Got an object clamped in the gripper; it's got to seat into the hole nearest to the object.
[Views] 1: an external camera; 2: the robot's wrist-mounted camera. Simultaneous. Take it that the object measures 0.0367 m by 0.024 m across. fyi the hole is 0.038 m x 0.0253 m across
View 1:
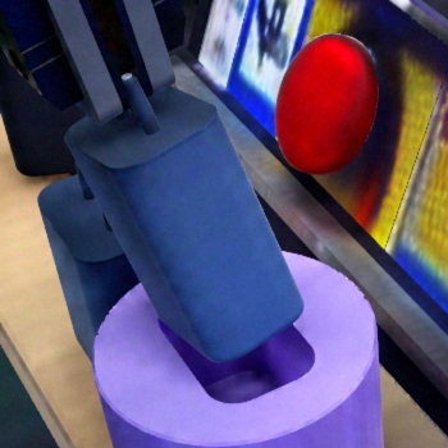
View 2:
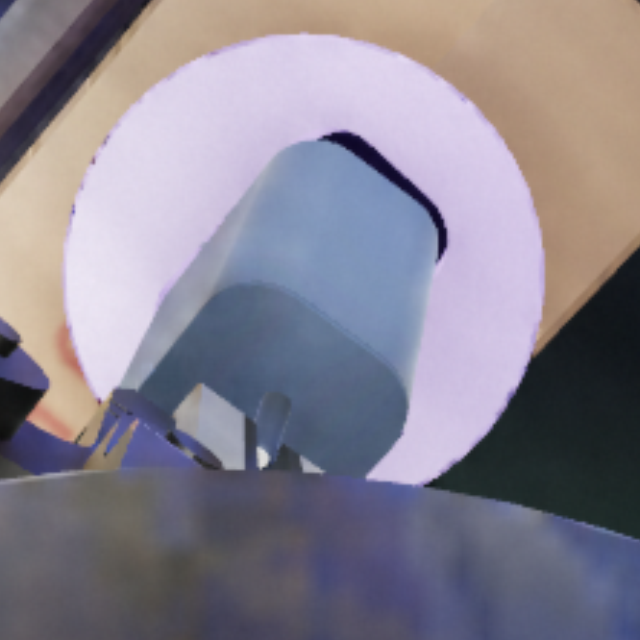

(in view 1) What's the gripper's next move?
Swing the object's tail end 14.7 degrees right and 11.4 degrees to the near side, pivoting on its leading end. Roll it 4.0 degrees clockwise, as seen from its tail end. Then guide it straight in.
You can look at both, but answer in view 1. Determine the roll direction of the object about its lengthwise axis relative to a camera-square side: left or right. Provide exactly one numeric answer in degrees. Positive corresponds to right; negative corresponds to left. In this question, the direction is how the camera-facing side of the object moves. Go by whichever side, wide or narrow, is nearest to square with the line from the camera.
14.4
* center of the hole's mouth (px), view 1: [235, 337]
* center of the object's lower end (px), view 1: [232, 313]
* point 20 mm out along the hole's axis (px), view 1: [224, 268]
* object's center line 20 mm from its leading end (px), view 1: [195, 238]
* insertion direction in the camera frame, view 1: [0.02, 0.74, 0.67]
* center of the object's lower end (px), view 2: [295, 282]
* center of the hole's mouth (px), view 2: [298, 280]
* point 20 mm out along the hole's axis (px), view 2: [284, 291]
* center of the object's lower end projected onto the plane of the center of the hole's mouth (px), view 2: [300, 278]
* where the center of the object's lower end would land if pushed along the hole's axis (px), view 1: [236, 338]
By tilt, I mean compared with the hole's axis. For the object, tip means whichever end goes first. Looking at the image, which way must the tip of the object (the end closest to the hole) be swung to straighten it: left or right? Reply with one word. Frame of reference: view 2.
left
